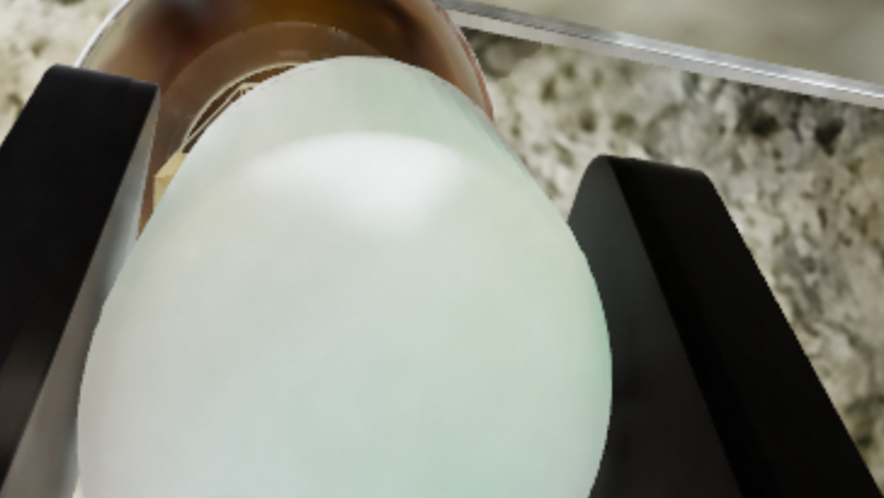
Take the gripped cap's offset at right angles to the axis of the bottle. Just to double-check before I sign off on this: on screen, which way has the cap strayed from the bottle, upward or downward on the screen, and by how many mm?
Downward, 0.9 mm
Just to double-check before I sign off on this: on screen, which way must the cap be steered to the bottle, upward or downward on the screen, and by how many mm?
Upward, 0.9 mm
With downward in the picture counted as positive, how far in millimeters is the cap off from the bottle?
+0.9 mm
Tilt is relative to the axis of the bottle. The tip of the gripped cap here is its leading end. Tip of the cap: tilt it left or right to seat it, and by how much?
Left by 2°
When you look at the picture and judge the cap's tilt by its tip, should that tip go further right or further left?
The tip should go further left.
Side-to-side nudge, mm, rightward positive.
-3.5 mm
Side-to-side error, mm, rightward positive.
3.5 mm
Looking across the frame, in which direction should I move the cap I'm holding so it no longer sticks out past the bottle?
To the left.
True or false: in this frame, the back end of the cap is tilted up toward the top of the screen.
False
